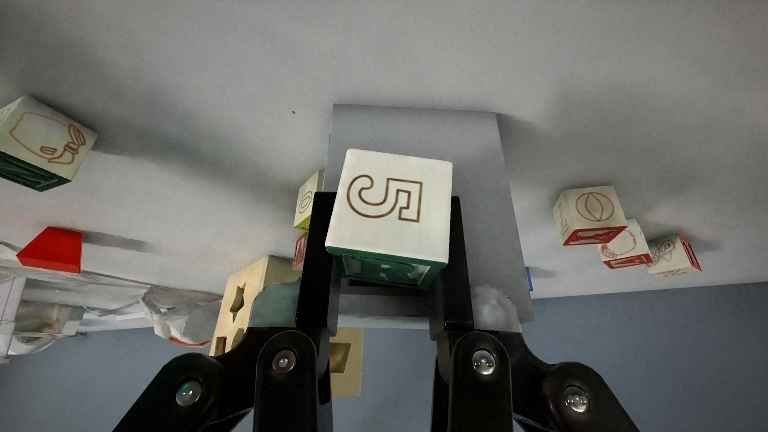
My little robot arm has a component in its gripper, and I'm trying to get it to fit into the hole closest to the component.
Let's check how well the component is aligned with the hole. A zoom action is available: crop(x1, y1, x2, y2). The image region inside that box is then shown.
crop(290, 150, 500, 360)
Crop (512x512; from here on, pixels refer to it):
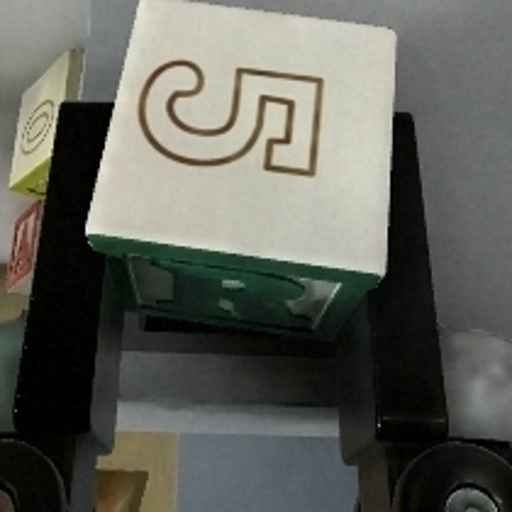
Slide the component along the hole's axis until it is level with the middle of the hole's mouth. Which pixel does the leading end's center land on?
(236, 236)
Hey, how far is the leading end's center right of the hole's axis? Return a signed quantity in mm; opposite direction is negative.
-1.8
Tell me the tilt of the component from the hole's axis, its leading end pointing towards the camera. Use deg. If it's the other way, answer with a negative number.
-1
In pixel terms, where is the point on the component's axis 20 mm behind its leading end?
(246, 163)
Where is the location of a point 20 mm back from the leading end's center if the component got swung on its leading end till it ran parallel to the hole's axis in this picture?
(248, 162)
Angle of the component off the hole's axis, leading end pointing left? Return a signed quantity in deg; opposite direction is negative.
-1
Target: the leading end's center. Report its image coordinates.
(238, 223)
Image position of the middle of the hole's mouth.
(249, 232)
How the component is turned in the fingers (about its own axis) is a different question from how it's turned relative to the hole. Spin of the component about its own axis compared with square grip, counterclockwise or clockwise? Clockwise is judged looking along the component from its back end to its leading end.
Clockwise
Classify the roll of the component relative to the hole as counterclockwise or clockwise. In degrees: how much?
7° clockwise
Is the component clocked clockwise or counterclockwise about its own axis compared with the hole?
Clockwise
